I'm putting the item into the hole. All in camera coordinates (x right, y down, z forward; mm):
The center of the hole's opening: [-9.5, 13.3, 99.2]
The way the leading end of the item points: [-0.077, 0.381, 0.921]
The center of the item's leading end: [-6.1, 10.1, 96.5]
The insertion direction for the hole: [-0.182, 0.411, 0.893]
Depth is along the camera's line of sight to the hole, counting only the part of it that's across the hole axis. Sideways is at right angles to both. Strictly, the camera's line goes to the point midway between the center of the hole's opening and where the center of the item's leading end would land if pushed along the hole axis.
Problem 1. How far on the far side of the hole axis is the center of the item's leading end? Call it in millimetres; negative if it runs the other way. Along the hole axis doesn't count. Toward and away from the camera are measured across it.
+2.6

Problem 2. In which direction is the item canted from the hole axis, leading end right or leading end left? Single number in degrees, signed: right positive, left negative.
+5

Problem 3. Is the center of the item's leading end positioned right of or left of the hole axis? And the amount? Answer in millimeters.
Right, 2.0 mm

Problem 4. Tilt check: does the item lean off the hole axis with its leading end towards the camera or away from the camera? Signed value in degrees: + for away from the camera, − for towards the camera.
+4
